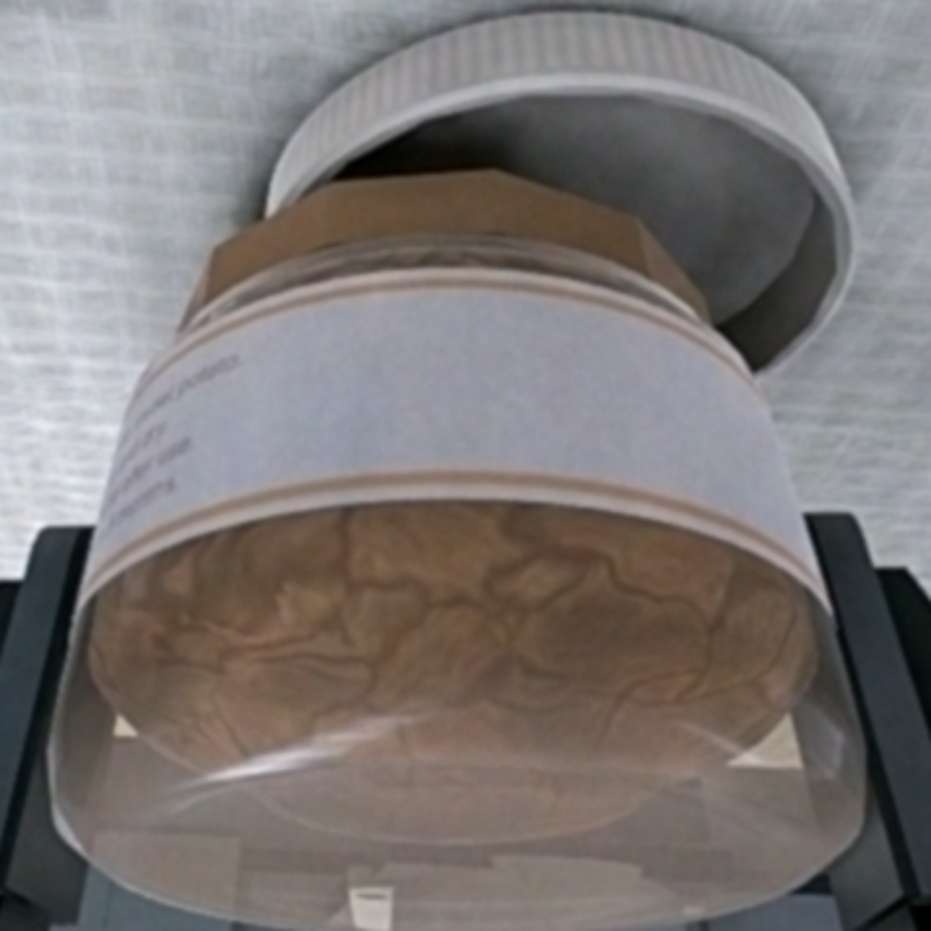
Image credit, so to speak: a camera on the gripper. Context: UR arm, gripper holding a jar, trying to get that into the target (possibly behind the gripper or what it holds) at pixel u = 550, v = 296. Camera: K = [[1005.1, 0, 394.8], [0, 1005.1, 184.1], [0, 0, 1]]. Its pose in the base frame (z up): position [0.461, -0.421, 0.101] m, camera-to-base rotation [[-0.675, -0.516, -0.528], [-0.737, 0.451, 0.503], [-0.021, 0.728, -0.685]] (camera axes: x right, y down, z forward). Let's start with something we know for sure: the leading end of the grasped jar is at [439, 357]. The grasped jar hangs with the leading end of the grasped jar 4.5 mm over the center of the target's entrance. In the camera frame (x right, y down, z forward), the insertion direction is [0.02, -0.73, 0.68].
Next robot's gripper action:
Swing the jar's rear end 3° away from the viewer, pivoting on its leading end. Move the jar 16.3 mm to the right and 7.5 mm toward the viewer. Then slide it straight in.
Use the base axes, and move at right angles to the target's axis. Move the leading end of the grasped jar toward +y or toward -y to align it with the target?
-y
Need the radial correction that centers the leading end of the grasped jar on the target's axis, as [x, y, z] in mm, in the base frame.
[-3.7, -17.6, 0.0]
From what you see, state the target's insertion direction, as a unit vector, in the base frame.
[0.00, 0.00, -1.00]
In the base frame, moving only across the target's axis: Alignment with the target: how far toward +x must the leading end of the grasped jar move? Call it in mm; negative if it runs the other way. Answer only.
-3.7
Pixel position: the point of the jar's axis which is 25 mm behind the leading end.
[443, 518]
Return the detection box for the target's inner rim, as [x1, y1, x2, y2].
[278, 92, 837, 433]
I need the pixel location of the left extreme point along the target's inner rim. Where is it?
[282, 308]
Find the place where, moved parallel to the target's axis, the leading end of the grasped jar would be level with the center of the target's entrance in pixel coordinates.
[439, 332]
